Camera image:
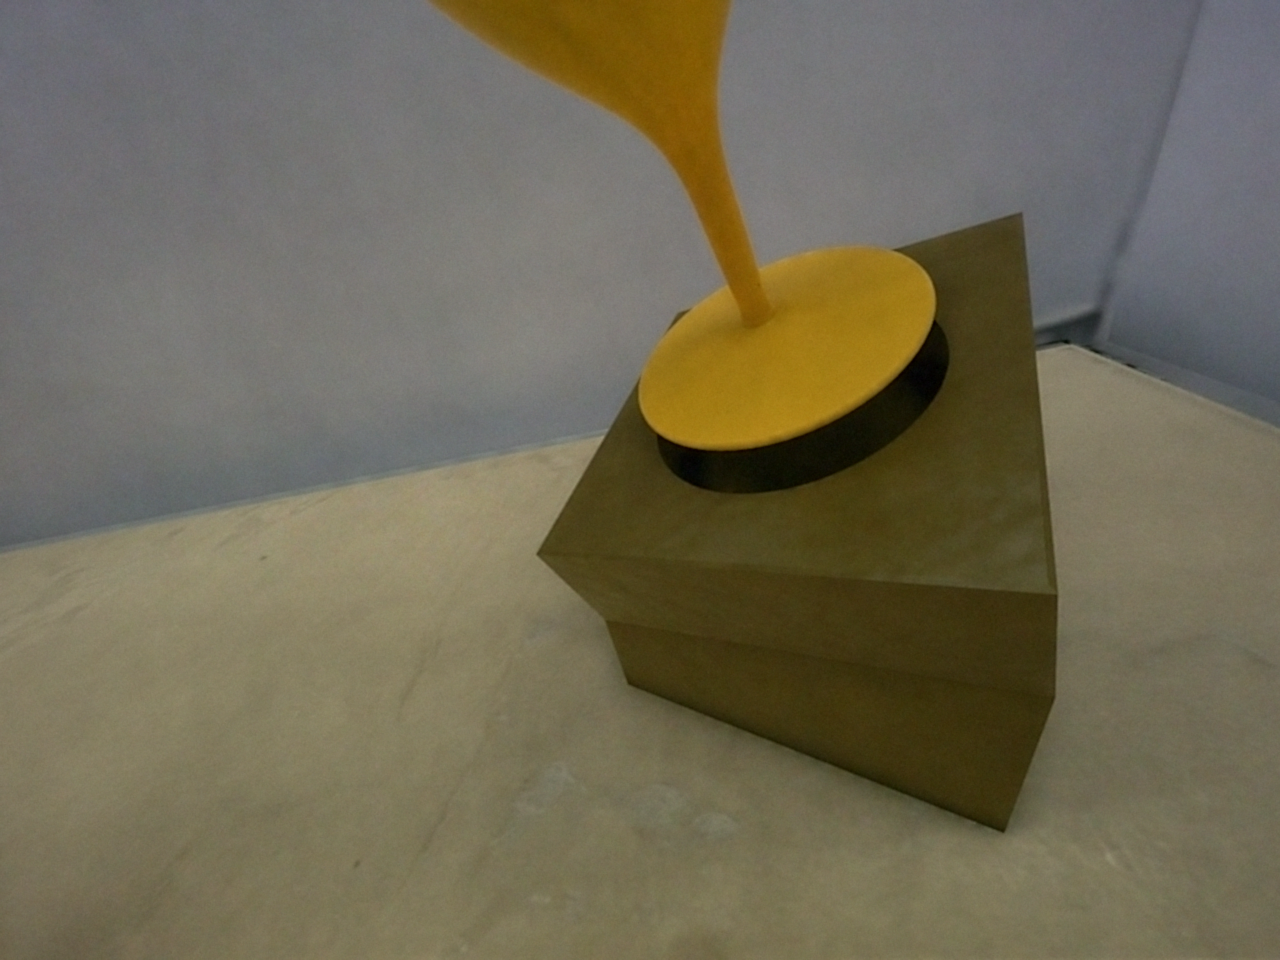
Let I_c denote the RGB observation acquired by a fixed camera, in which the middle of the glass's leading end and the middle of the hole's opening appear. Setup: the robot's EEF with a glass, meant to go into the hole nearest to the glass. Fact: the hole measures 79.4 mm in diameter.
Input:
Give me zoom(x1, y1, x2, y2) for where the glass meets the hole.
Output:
zoom(480, 10, 1260, 790)
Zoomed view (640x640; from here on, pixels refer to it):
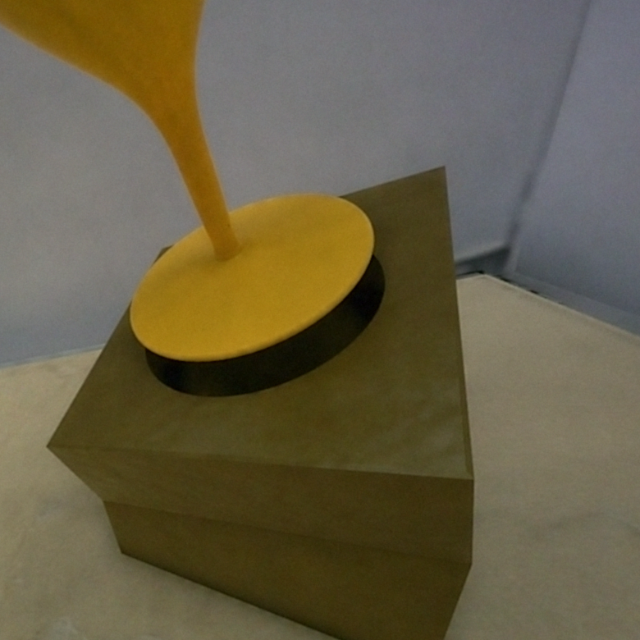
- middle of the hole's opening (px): [248, 307]
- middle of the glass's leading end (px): [237, 273]
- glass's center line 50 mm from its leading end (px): [174, 111]
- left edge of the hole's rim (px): [145, 351]
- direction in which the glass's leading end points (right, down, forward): [0.47, 0.62, 0.63]
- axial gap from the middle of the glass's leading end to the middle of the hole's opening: 14 mm
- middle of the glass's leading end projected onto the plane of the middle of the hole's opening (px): [250, 306]
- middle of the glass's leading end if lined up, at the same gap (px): [235, 275]
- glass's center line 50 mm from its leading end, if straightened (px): [171, 110]
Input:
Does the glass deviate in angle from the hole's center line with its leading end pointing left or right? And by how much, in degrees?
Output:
left, 1°
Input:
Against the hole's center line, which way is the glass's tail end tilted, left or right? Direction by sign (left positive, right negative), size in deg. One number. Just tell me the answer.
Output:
-1
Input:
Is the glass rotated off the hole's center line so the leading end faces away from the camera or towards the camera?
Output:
away
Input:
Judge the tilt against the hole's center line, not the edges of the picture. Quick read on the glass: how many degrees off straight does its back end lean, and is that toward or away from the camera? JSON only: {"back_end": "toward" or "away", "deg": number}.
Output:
{"back_end": "toward", "deg": 4}
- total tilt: 4°
